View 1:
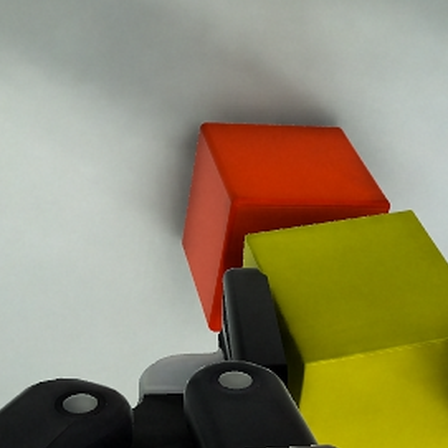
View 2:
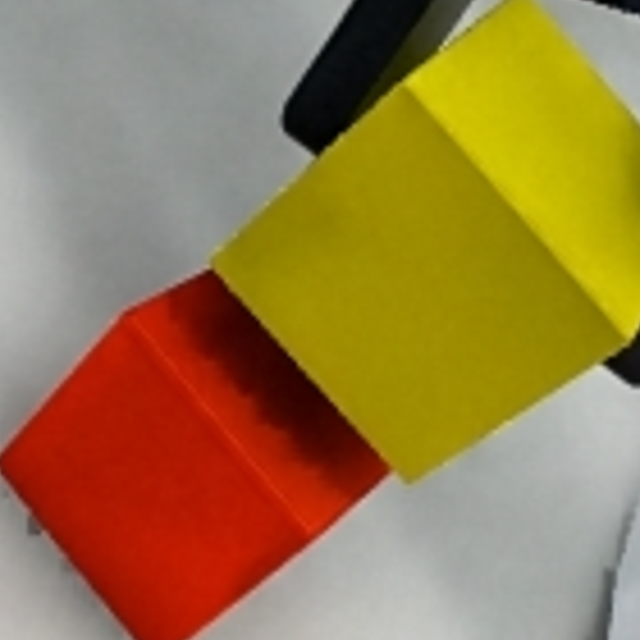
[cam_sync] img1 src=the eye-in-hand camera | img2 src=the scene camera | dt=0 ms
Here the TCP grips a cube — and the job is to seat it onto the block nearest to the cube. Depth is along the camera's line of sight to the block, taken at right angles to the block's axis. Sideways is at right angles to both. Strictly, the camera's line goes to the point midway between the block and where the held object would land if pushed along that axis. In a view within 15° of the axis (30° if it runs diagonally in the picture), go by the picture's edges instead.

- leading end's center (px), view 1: x=320, y=288
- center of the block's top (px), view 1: x=299, y=271
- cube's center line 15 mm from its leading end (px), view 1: x=351, y=349
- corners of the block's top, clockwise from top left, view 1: x=233, y=201, x=394, y=203, x=357, y=333, x=208, y=335
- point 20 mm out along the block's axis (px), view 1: x=332, y=339
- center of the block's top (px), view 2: x=293, y=373
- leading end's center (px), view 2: x=372, y=306
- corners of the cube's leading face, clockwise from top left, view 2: x=204, y=262, x=341, y=148, x=512, y=341, x=406, y=489
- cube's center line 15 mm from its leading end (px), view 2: x=467, y=230
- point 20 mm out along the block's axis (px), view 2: x=414, y=263
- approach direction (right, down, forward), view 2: [-0.61, 0.58, 0.53]
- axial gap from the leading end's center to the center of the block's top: 10.6 mm
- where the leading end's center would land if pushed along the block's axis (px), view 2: x=310, y=361
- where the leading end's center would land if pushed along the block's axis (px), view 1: x=303, y=254
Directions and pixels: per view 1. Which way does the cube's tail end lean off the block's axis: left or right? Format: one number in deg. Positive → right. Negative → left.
1
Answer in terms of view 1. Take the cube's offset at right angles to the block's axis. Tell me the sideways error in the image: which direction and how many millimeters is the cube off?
Right, 2.0 mm
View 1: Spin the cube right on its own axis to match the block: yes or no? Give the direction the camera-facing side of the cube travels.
yes
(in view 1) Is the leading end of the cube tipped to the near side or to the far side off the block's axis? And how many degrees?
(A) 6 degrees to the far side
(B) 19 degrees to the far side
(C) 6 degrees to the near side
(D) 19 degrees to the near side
C
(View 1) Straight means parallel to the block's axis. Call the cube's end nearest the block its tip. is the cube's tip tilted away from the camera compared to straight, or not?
no
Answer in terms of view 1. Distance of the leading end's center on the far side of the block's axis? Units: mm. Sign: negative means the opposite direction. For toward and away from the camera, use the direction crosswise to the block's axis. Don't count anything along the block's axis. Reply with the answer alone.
-3.2
